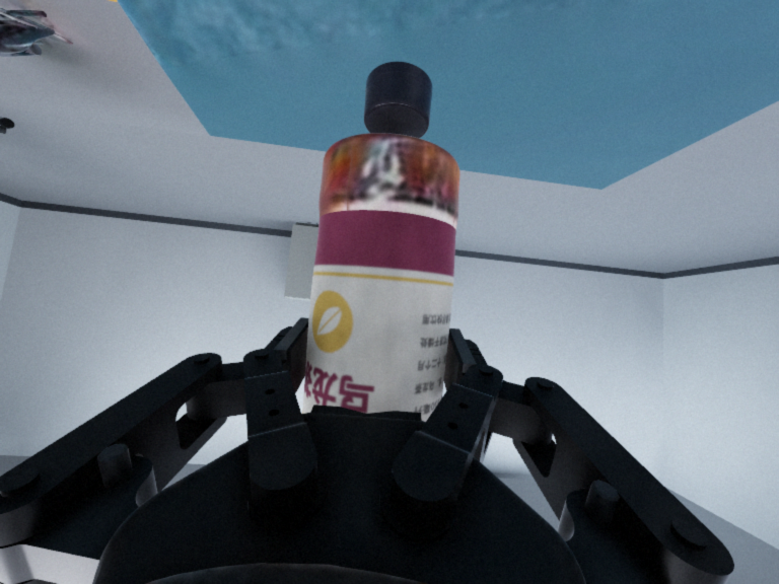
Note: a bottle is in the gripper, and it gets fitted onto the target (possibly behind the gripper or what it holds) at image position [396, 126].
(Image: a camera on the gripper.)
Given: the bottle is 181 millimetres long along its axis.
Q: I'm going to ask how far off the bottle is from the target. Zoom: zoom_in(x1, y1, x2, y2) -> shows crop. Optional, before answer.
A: zoom_in(150, 0, 570, 420)
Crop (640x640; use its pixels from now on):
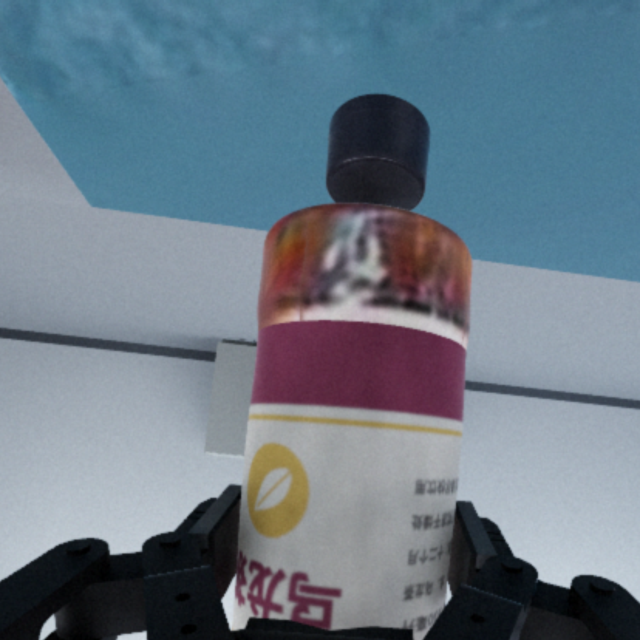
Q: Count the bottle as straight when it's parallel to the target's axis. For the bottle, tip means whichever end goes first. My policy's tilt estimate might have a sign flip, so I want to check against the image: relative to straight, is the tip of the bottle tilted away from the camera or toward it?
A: The tip is tilted toward the camera.
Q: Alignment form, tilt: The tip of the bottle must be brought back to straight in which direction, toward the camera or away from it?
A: The tip must be brought back 6° away from the camera.
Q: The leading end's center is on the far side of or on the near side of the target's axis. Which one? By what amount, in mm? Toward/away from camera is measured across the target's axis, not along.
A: far side, 4.1 mm
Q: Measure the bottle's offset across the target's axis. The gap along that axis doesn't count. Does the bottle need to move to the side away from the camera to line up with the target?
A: No
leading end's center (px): (368, 247)
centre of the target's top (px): (374, 192)
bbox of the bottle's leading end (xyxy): [271, 196, 463, 280]
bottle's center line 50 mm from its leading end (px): (355, 408)
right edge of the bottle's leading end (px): (463, 256)
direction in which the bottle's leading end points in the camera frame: [0.08, -1.00, -0.01]
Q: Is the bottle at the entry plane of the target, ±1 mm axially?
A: no
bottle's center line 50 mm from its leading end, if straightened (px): (353, 406)
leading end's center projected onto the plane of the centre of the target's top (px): (373, 200)
